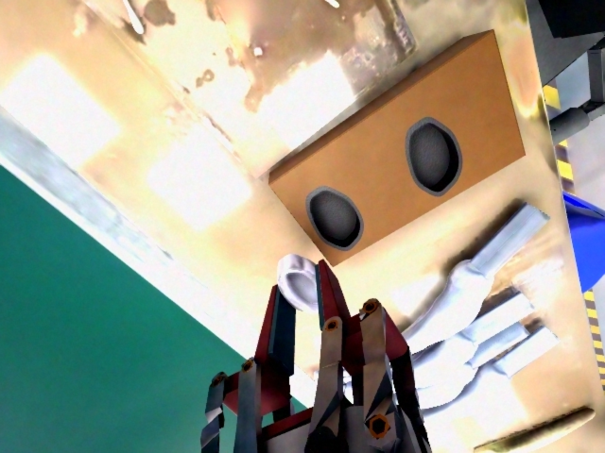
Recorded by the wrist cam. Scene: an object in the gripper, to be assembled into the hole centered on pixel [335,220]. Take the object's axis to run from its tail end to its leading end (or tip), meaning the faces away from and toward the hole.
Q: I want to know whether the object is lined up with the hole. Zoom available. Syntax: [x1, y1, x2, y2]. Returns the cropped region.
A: [210, 160, 400, 350]
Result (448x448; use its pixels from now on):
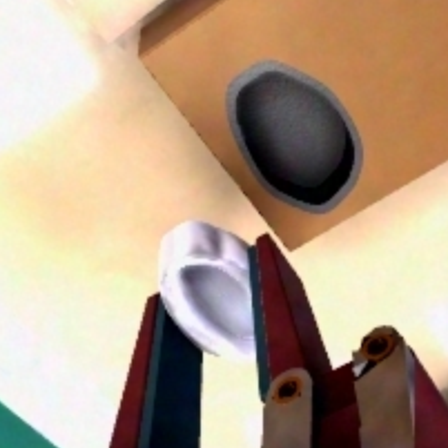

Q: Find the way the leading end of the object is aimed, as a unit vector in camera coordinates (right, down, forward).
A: [-0.09, -0.50, 0.86]

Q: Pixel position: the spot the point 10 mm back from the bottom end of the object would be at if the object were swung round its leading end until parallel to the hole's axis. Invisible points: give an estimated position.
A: [224, 298]

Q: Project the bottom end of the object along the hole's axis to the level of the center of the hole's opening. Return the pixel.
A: [217, 246]

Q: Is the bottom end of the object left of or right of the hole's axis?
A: left

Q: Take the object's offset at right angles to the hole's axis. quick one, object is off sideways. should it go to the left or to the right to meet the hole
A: to the right

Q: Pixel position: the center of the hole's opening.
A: [297, 140]

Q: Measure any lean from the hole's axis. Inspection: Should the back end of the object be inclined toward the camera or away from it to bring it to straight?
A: The back end should be inclined 3° toward the camera.

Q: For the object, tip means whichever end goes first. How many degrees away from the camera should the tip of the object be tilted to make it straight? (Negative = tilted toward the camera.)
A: 3°

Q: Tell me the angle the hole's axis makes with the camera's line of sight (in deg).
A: 28

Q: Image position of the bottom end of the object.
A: [221, 276]

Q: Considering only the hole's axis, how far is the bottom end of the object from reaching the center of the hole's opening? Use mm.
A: 15.7 mm

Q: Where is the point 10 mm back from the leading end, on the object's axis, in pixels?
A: [224, 299]

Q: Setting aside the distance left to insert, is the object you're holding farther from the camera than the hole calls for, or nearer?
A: Farther

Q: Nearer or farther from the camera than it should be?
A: farther

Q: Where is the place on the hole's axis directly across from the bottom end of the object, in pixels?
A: [307, 165]

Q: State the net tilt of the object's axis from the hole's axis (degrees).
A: 3
